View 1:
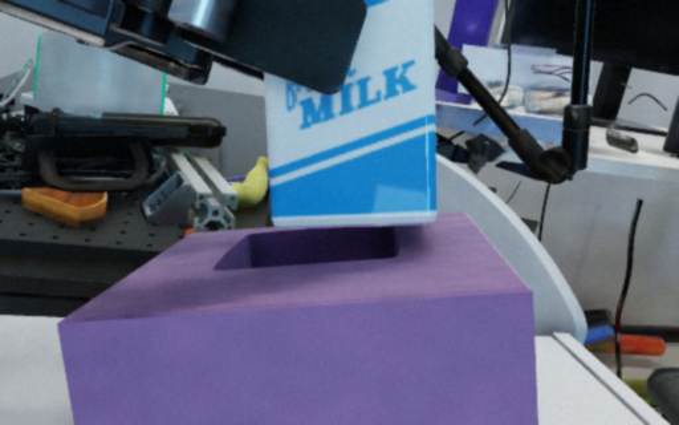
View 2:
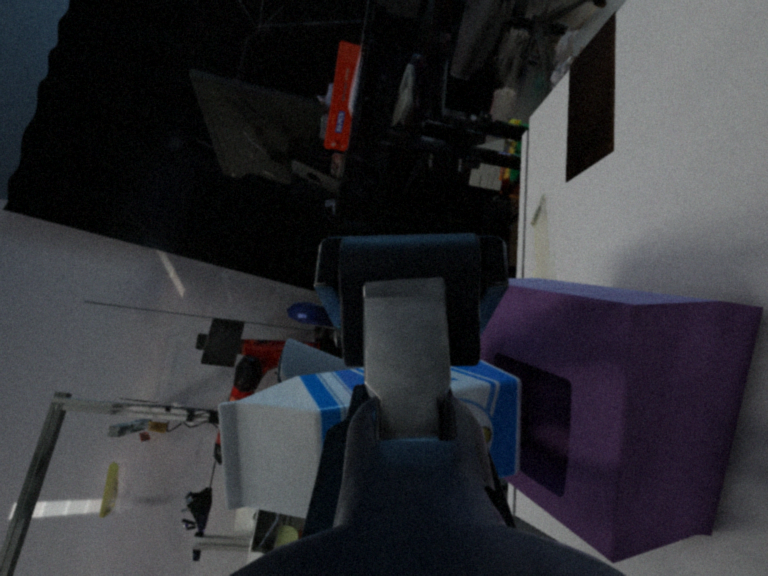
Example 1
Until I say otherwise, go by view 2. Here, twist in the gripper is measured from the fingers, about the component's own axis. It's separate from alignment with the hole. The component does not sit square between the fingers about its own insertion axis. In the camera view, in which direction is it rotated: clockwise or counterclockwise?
Clockwise
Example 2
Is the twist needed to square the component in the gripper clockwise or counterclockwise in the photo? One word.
counterclockwise
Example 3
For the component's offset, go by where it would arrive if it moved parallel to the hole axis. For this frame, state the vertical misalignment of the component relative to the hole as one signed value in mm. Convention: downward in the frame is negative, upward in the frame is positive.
+6 mm
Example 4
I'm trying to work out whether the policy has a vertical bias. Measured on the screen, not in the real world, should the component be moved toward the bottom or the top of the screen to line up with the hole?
Bottom
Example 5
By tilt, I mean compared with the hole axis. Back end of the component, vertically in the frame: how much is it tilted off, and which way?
2°, down
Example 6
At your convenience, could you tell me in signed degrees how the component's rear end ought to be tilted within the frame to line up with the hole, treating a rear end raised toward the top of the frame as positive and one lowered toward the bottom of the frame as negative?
+2°
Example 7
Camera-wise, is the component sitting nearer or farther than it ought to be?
farther
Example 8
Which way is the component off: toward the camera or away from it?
Away from the camera, 11 mm.
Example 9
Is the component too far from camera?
Yes
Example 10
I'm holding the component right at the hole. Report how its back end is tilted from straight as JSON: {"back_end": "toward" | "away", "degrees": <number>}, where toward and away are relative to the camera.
{"back_end": "away", "degrees": 4}
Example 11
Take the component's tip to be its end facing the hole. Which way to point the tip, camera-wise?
Away from the camera.
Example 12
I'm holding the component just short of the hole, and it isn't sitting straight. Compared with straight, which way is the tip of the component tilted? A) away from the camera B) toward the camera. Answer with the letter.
B
